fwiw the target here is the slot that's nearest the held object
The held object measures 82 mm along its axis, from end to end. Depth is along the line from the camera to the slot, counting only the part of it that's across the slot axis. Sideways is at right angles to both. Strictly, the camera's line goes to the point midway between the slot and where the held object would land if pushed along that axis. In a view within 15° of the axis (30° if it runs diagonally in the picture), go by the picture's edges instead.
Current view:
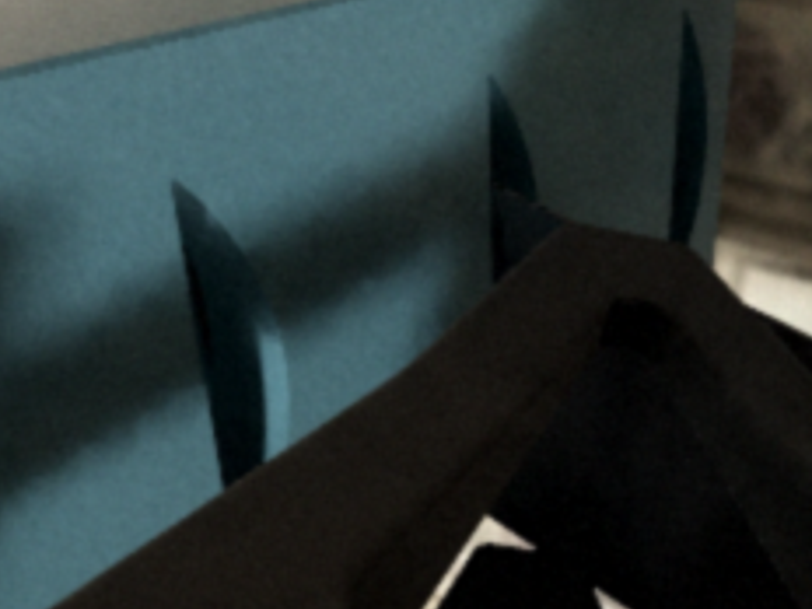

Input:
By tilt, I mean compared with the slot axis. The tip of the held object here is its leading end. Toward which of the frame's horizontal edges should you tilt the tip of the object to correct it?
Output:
Toward the bottom edge
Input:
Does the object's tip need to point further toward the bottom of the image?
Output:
Yes
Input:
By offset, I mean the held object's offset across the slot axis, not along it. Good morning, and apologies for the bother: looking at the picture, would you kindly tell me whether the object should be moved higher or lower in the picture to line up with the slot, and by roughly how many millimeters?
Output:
Higher, by 12 mm
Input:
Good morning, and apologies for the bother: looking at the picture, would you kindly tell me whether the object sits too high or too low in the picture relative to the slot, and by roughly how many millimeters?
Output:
Too low, by 12 mm
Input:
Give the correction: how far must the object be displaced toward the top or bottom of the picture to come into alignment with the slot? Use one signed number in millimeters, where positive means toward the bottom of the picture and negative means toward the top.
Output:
-12 mm
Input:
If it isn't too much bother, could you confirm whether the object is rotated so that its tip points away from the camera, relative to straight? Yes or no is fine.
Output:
No
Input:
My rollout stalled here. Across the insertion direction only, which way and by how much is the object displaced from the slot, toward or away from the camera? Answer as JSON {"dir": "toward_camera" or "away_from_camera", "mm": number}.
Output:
{"dir": "toward_camera", "mm": 4}
